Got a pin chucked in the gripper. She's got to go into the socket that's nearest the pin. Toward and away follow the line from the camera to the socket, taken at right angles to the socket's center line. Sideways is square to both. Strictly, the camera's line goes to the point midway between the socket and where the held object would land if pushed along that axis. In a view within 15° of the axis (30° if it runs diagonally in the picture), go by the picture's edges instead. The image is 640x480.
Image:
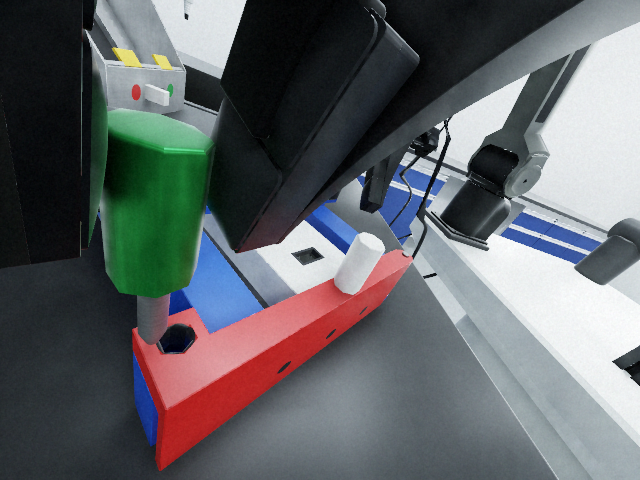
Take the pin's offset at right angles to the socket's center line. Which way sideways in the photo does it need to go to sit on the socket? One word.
right
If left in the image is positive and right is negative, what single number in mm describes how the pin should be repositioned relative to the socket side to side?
-5 mm
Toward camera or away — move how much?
2 mm away from the camera.
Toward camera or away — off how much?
2 mm toward the camera.
